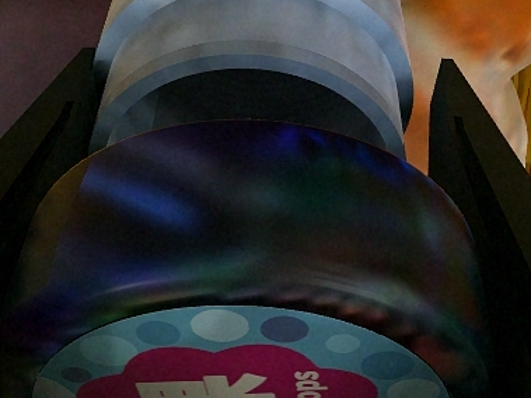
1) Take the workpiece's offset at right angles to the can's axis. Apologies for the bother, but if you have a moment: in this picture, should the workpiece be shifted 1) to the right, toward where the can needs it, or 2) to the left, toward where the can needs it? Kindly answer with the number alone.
2
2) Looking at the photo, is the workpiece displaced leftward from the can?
No
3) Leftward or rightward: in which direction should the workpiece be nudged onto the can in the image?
Leftward
